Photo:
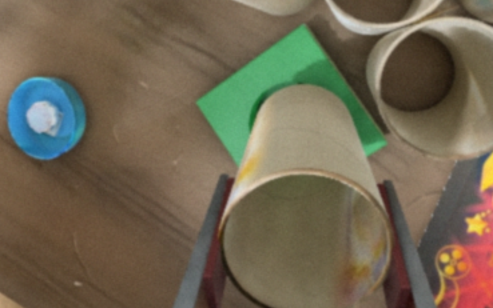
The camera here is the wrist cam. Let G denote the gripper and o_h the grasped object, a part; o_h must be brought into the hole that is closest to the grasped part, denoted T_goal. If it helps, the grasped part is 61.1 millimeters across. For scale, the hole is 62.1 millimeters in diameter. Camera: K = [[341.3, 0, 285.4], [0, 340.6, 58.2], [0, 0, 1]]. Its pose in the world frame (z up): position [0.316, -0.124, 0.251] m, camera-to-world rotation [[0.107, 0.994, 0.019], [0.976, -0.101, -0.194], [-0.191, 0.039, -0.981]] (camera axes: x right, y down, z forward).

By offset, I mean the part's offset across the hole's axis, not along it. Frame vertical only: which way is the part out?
Toward the top

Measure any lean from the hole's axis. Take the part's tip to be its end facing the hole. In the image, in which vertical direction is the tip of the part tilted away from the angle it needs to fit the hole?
Up

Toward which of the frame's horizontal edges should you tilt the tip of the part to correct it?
Toward the bottom edge
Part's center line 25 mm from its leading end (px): (303, 150)
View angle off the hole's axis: 17 deg

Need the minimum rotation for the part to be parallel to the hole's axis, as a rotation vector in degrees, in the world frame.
[7, -11, 0]
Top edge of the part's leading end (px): (303, 84)
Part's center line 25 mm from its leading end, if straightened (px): (297, 142)
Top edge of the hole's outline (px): (292, 81)
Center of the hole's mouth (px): (292, 126)
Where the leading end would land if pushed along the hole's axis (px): (308, 123)
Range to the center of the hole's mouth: 23.9 cm

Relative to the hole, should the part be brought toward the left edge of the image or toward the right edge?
It should be brought toward the left edge.

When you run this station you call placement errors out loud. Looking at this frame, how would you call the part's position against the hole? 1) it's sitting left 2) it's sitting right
2

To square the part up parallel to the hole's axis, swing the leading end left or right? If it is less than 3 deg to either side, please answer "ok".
Right

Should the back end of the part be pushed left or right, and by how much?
Left, 8°
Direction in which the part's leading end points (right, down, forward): [0.05, -0.22, 0.98]

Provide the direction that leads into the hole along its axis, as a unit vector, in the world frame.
[0.00, 0.00, -1.00]
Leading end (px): (303, 131)

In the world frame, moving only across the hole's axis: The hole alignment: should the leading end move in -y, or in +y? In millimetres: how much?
11 mm -y
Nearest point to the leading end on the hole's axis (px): (286, 134)

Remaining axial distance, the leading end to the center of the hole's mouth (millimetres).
Hard to tell at this size: roughly 13 to 38 mm. A closer look would help.
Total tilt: 13 deg
